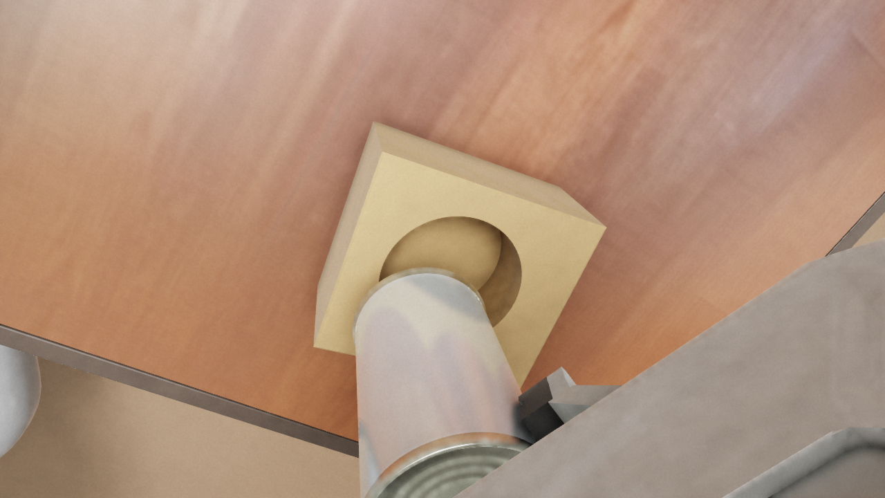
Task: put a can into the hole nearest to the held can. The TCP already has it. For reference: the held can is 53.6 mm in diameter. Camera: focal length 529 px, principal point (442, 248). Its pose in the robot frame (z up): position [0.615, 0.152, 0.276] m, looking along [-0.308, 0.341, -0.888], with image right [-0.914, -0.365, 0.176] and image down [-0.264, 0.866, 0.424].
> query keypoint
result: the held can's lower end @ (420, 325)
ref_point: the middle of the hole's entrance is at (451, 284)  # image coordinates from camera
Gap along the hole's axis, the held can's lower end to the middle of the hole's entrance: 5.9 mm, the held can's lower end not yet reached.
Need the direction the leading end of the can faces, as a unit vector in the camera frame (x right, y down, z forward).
[-0.17, -0.43, 0.89]

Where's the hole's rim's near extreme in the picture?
(432, 220)

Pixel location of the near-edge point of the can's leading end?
(401, 269)

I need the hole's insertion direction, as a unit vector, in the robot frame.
[0.00, 0.00, -1.00]

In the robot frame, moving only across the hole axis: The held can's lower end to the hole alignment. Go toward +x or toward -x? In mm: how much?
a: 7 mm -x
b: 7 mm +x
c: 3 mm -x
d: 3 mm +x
a

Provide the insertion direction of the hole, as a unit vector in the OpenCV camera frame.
[-0.18, -0.42, 0.89]

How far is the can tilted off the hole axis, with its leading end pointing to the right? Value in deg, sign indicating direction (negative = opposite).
1

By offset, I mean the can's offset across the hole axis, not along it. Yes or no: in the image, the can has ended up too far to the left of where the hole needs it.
Yes

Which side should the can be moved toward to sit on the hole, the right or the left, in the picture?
right

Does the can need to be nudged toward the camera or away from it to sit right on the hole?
Toward it

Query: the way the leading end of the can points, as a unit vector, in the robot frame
[-0.01, -0.01, -1.00]

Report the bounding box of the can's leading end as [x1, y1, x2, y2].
[352, 266, 485, 379]

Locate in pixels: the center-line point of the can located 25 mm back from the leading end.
(429, 365)

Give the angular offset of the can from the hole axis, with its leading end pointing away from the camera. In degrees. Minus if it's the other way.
0

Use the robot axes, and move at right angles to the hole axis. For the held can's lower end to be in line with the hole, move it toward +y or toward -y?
-y
